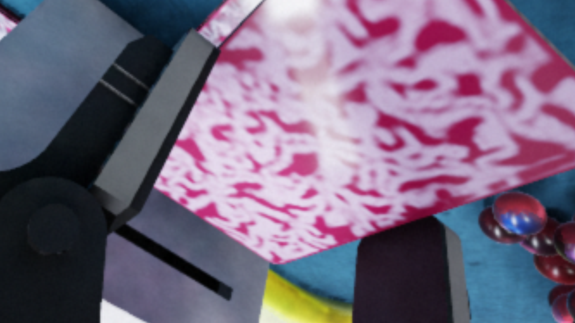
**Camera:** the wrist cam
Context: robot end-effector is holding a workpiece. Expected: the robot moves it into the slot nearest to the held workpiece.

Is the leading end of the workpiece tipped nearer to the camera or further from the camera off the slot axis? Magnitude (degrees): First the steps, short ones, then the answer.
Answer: Leading end at (199, 212)
50 mm back along its center line: (327, 138)
If it were straight, that would be at (336, 141)
The difference has a component of 6.6 px nearer to the camera
At about 2.54 px/mm, that's 6.6 / 2.54 = 2.6 mm
Its rear end leans asin(2.6 / 50) = 3° that way, so its leading end points further from the camera
=> 3° further
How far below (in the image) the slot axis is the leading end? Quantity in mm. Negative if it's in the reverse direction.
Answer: -0.4
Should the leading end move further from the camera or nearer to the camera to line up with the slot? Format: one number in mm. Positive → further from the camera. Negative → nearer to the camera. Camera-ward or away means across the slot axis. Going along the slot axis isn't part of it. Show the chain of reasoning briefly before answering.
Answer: Leading end at (199, 212), slot at (145, 243)
Gap along the axis ≈ 21.8 mm
Pushed straight in, it lands at (161, 233)
Its miss has a component of 19.1 px further from the camera
Scale that way ≈ 2.77 px/mm
Offset = 19.1 / 2.77 = 6.9 mm
=> -6.9
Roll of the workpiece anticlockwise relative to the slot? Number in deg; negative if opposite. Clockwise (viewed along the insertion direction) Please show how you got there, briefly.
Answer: Across its leading end, its midline runs from (116, 158) to (275, 261)
Matched to the slot, that would run from (114, 160) to (275, 259)
So it's rolled about 2° clockwise
=> -2
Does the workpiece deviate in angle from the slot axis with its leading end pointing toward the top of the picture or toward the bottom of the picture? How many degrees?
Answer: 1° down
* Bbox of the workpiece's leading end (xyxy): [114, 155, 275, 265]
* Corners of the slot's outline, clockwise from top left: (64, 187), (220, 282), (217, 293), (57, 197)
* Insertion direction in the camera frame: [-0.59, 0.46, 0.66]
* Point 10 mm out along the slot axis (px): (161, 234)
